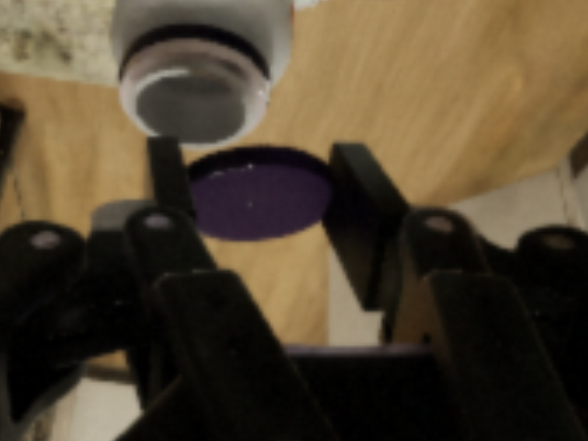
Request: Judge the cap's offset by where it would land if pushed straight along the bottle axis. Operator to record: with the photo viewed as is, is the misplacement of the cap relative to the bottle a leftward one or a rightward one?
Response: Rightward
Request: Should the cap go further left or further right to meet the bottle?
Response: left
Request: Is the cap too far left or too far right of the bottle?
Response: right
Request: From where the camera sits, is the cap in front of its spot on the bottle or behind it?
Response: in front
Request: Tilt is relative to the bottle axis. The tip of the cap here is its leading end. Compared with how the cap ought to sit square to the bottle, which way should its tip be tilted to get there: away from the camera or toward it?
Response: Away from the camera
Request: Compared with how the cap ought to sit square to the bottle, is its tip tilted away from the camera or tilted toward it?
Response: Toward it
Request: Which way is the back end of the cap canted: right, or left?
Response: It's canted right.
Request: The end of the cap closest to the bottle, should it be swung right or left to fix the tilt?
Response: It should be swung right.
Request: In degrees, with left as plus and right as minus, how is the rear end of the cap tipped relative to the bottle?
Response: -8°
